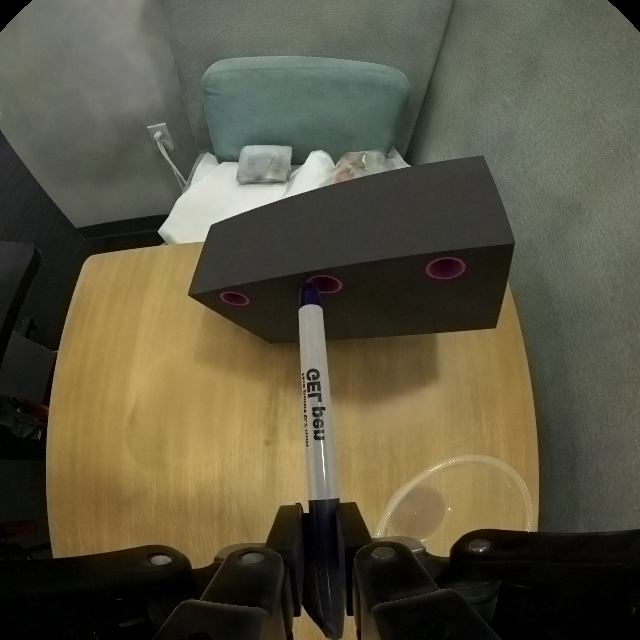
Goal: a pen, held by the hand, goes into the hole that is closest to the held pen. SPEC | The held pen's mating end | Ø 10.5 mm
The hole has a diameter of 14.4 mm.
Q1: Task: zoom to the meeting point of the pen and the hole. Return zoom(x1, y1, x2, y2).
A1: zoom(260, 240, 370, 350)
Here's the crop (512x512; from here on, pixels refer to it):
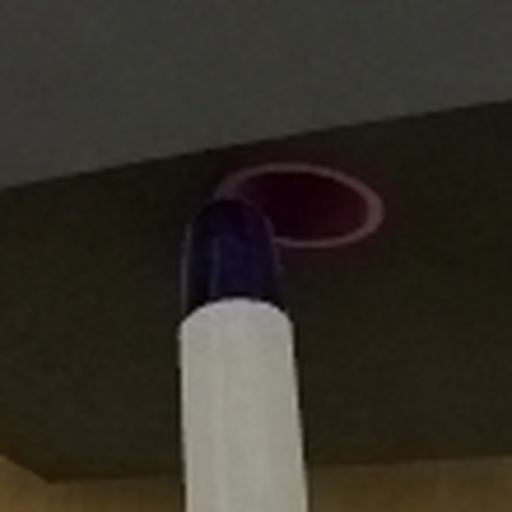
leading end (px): [228, 212]
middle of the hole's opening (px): [298, 207]
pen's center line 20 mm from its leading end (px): [237, 382]
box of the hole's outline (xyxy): [227, 171, 369, 240]
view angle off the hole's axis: 61.1°
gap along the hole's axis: 1.8 mm
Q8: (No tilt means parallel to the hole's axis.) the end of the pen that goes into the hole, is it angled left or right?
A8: left
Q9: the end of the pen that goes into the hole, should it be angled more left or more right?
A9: right
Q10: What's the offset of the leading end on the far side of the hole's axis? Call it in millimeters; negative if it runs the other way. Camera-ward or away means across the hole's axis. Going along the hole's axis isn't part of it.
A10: -0.7
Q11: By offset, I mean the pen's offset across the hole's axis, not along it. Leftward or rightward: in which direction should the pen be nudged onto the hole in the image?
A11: Rightward
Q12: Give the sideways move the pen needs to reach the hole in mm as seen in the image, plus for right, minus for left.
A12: +6.9 mm
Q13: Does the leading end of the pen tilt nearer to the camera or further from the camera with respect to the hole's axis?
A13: further
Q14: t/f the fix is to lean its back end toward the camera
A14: false
